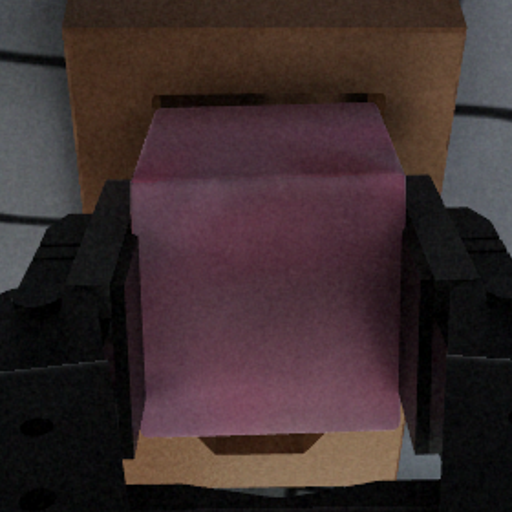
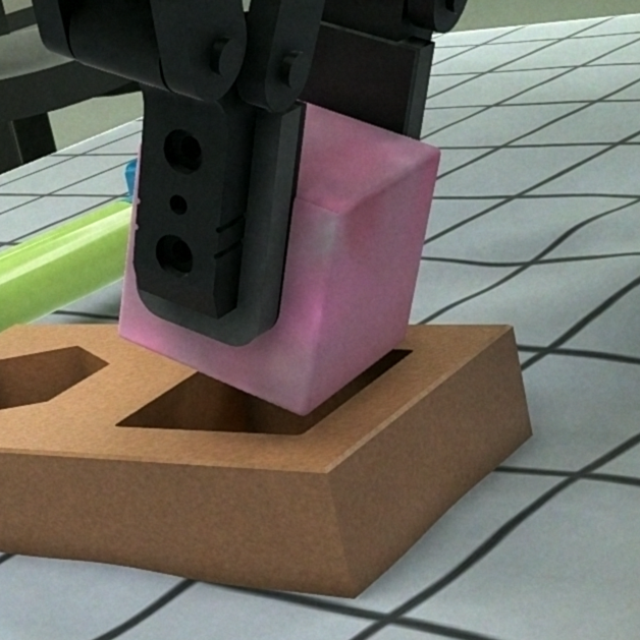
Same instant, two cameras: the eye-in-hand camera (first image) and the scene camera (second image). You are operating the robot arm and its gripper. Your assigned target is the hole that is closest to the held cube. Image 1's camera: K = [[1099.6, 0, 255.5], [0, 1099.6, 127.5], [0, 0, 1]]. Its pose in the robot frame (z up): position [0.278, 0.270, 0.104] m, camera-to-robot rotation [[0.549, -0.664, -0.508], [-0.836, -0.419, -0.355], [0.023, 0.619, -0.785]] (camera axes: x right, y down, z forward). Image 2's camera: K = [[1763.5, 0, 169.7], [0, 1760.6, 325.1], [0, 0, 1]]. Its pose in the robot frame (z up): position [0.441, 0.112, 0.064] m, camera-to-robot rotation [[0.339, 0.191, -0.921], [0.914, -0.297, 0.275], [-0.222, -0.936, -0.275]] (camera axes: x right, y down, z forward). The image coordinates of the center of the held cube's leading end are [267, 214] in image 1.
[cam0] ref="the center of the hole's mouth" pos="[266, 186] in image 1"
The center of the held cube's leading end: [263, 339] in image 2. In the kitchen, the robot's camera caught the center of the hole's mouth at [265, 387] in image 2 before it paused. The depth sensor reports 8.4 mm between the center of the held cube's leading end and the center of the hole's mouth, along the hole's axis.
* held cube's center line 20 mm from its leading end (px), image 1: [270, 266]
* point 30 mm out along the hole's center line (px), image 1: [272, 329]
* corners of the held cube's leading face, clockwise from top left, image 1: [153, 105], [377, 100], [375, 316], [164, 321]
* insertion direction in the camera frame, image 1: [-0.02, -0.62, 0.79]
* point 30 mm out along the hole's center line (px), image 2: [226, 212]
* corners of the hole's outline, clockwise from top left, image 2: [111, 426], [234, 347], [417, 349], [301, 435]
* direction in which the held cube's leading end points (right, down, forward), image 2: [-0.10, 0.87, 0.48]
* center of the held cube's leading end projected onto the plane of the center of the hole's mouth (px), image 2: [274, 387]
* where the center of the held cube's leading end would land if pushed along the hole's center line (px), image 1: [266, 178]
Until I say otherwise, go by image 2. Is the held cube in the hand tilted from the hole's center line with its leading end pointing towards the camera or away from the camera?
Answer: away
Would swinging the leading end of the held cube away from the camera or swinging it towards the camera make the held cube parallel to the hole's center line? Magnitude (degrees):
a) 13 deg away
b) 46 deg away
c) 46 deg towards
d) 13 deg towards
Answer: d
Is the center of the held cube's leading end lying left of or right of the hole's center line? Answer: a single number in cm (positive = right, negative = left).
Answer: 0.14
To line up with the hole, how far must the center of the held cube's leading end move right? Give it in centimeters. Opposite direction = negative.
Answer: -0.14
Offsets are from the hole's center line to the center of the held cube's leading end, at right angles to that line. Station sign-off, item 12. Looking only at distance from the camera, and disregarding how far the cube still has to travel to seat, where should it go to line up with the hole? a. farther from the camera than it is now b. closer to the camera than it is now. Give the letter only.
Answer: a
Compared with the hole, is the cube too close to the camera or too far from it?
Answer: Too close
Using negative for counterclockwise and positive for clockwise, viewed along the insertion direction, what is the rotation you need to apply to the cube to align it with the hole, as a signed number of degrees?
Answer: +2°
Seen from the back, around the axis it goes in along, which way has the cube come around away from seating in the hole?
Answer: Counterclockwise
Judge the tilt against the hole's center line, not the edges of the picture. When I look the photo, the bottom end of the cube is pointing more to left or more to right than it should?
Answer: left
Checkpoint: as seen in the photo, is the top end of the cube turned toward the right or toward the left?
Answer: right
